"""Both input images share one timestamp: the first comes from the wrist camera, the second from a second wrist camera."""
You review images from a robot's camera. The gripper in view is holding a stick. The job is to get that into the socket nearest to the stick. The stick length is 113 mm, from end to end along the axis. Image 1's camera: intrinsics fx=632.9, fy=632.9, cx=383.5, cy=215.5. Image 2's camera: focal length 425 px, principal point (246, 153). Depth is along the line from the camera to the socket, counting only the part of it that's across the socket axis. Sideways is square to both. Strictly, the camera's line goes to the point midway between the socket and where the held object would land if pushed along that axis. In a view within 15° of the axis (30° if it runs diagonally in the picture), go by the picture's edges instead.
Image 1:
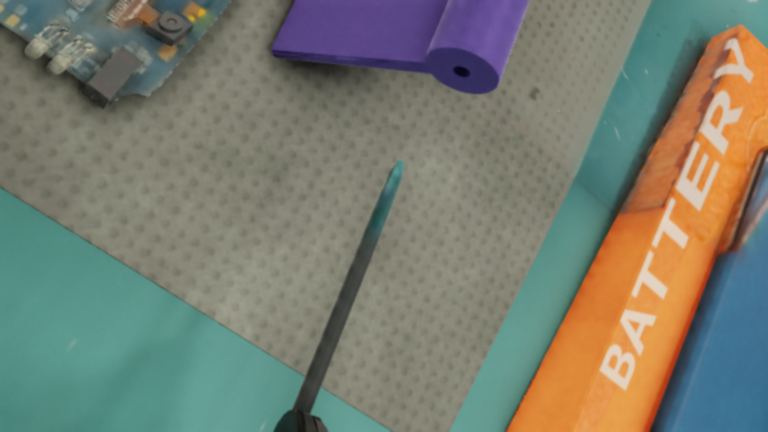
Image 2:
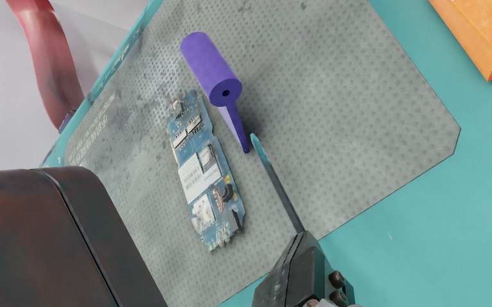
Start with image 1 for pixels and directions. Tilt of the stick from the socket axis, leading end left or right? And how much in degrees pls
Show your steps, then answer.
Leading end at (400, 162)
50 mm back along its center line: (322, 357)
If it were straight, that would be at (320, 359)
The difference has a component of 1.7 px right
At about 4.62 px/mm, that's 1.7 / 4.62 = 0.4 mm
Its tail end leans asin(0.4 / 50) = 0° that way
=> 0 degrees

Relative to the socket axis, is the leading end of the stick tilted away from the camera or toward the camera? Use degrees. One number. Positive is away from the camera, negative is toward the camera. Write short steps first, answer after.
If it were straight, the stick would be seen about 69° from end-on
It's seen about 63° from end-on
Its tail end leans 69 - 63 = 6° toward the camera, so its leading end points away from the camera
=> 6

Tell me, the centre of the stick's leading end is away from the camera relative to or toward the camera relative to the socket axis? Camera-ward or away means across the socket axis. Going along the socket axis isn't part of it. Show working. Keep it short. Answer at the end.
Image 1: leading end at (400, 162), socket at (461, 71)
Image 2: leading end at (251, 134), socket at (226, 93)
Let g be the gap along the axis, d the offset away from image 1's camera, and s the offset to the right in image 1
s ≈ -5.7 mm
In image 1 it looks 25.1 mm out along the axis: 0.86 g + 0.51 d + 0.01 s = 25.1
In image 2 it looks -0.4 mm across the axis (right is positive): 0.78 d + 0.62 s = -0.4
Solving: g = 26.9 mm, d = 4.0 mm
=> away
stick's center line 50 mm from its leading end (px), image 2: (291, 213)
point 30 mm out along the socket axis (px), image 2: (250, 131)
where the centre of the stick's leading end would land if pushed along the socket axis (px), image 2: (230, 100)
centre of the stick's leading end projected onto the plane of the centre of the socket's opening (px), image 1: (437, 71)

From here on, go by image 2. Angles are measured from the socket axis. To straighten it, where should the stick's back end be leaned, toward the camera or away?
It should be leaned away from the camera.
